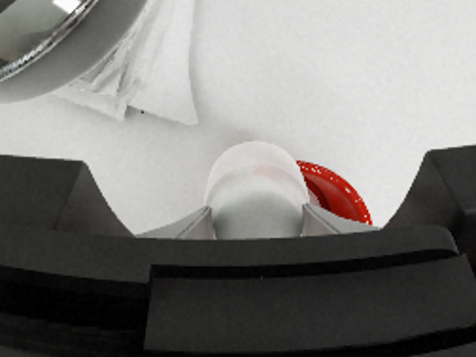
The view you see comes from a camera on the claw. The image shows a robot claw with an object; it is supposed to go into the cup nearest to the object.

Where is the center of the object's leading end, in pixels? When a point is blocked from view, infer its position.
(255,186)
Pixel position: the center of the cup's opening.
(289,247)
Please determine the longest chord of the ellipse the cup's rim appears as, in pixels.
161
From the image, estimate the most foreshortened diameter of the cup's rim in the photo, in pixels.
150
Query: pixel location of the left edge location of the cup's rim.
(206,247)
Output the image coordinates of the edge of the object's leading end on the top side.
(255,140)
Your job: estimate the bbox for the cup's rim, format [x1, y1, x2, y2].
[208, 169, 367, 320]
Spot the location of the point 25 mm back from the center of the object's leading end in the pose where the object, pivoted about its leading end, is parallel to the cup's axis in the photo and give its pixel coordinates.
(258,191)
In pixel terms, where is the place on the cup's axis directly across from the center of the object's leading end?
(292,253)
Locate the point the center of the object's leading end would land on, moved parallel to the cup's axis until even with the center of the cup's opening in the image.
(254,184)
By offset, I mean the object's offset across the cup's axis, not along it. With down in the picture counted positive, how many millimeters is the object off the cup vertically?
-33.6 mm
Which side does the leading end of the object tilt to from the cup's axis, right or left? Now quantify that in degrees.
1° right
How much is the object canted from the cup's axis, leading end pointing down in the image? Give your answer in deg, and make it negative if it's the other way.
-12
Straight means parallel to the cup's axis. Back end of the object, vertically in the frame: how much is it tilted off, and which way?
12°, down
